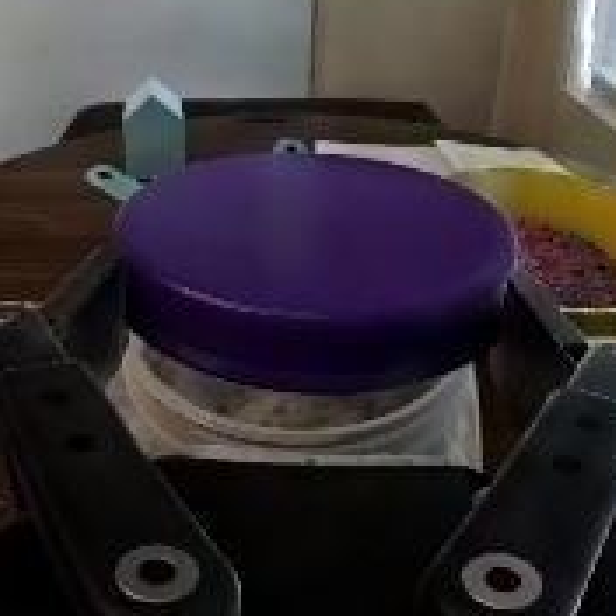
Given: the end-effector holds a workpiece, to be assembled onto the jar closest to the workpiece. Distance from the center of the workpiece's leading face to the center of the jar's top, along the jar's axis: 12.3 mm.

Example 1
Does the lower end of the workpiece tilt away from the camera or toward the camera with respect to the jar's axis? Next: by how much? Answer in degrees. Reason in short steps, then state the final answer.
If it were straight, the workpiece would be seen about 57° from end-on
It's seen about 62° from end-on
Its top leans 62 - 57 = 5° away from the camera, so its lower end points toward the camera
Answer: toward, 5°
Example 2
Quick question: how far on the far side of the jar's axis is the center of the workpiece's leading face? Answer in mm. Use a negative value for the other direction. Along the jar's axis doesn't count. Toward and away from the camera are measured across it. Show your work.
Lower end at (314, 269), jar at (299, 303)
Gap along the axis ≈ 12.3 mm
Pushed straight on, it lands at (311, 311)
Its miss has a component of 7.2 px toward the camera
Scale that way ≈ 2.41 px/mm
Offset = 7.2 / 2.41 = 3.0 mm
Answer: -3.0
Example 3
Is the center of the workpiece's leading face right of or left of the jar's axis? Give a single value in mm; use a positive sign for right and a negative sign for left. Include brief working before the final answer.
Lower end at (314, 269), jar at (299, 303)
Gap along the axis ≈ 12.3 mm
Pushed straight on, it lands at (311, 311)
Its miss has a component of 13.2 px right
Scale that way ≈ 4.09 px/mm
Offset = 13.2 / 4.09 = 3.2 mm
Answer: 3.2
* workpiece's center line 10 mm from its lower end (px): (316, 230)
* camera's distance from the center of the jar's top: 16.6 cm
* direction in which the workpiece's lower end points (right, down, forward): [-0.06, 0.94, 0.33]
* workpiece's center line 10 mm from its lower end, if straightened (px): (316, 232)
